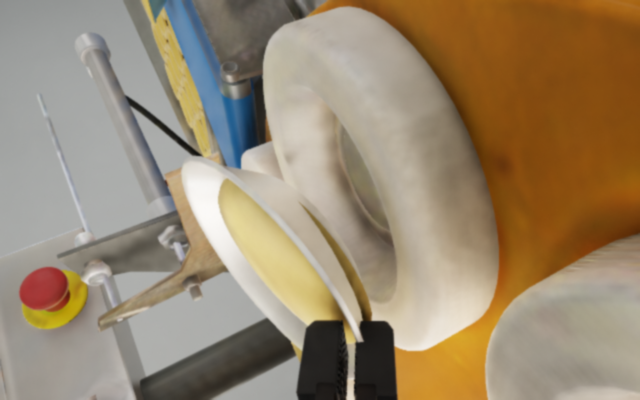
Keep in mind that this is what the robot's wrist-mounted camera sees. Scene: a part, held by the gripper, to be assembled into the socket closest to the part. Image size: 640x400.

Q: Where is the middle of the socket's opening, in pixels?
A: x=332, y=198

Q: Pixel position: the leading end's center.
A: x=303, y=241

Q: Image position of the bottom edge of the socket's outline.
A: x=377, y=303

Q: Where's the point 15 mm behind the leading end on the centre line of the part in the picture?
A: x=264, y=274

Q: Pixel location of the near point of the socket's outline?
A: x=372, y=176

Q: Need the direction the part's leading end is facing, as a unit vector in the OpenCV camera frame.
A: [0.71, -0.56, 0.41]

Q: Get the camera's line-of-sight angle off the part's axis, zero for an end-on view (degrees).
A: 70°

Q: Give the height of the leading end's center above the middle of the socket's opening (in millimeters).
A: 15.1 mm

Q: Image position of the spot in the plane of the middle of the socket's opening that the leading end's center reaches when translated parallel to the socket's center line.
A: x=349, y=221

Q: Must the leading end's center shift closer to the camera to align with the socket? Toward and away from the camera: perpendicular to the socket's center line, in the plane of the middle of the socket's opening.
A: no

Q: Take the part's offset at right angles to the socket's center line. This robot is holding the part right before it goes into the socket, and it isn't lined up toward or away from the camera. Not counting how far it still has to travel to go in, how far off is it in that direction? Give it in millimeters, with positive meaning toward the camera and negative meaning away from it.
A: +5.6 mm

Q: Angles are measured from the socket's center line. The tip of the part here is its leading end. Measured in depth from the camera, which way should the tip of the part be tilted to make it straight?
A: Toward the camera

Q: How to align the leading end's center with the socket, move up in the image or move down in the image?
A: up

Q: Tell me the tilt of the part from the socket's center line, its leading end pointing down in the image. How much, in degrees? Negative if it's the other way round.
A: -15

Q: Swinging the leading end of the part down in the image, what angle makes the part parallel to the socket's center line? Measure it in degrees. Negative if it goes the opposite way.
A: 15
